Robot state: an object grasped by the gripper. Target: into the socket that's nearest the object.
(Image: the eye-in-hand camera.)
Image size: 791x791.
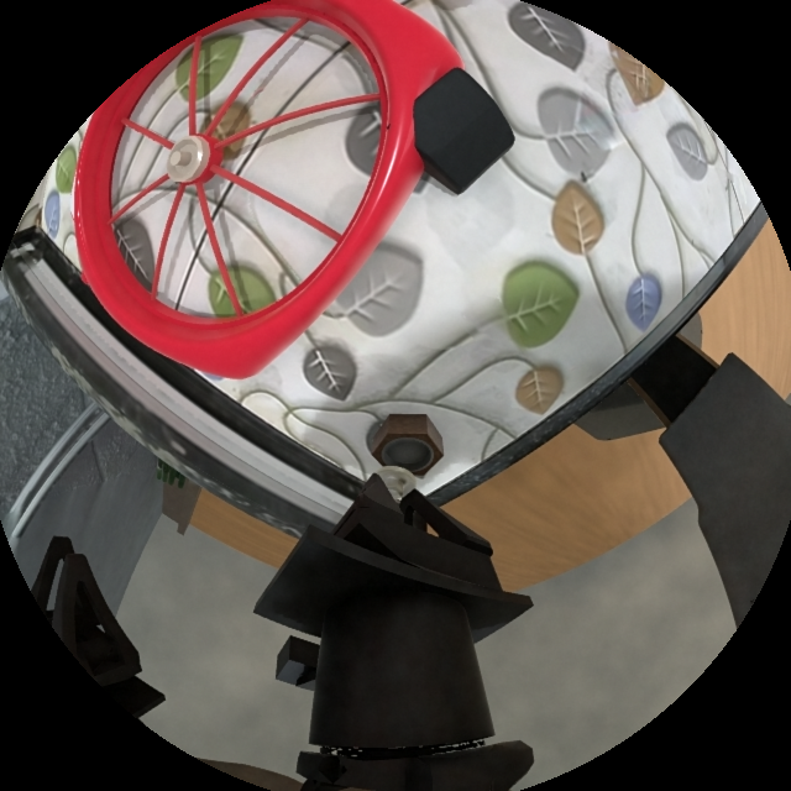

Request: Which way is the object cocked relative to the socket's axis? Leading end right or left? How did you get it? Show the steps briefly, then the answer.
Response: Leading end at (394, 480)
10 mm back along its center line: (392, 491)
If it were straight, that would be at (393, 492)
The difference has a component of 1.4 px left
At about 1.56 px/mm, that's 1.4 / 1.56 = 0.9 mm
Its tail end leans asin(0.9 / 10) = 5° that way, so its leading end points right
So: Right

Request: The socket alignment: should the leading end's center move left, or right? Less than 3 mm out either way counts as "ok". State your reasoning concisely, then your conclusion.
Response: Leading end at (394, 480), socket at (407, 456)
Gap along the axis ≈ 11.8 mm
Pushed straight in, it lands at (395, 466)
Its miss has a component of 11.8 px left
Scale that way ≈ 1.47 px/mm
Offset = 11.8 / 1.47 = 8.0 mm
So: Right

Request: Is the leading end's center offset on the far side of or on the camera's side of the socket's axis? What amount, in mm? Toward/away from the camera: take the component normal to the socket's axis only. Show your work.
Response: Leading end at (394, 480), socket at (407, 456)
Gap along the axis ≈ 11.8 mm
Pushed straight in, it lands at (395, 466)
Its miss has a component of 11.3 px away from the camera
Scale that way ≈ 0.95 px/mm
Offset = 11.3 / 0.95 = 11.9 mm
So: Far side, 11.9 mm

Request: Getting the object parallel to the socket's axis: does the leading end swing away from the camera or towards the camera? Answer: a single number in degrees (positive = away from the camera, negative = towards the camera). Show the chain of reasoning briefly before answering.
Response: Leading end at (394, 480)
10 mm back along its center line: (392, 491)
If it were straight, that would be at (393, 492)
The difference has a component of 0.4 px towards the camera
At about 0.87 px/mm, that's 0.4 / 0.87 = 0.5 mm
Its tail end leans asin(0.5 / 10) = 3° that way, so its leading end points away from the camera
So: -3

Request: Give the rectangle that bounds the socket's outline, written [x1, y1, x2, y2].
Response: [384, 439, 430, 470]

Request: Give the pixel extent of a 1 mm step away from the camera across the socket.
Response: 1.0

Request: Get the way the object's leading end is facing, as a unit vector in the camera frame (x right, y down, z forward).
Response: [0.14, -0.54, 0.83]

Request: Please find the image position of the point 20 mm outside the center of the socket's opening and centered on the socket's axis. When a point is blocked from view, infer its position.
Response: (406, 479)

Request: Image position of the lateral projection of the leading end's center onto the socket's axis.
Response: (407, 469)
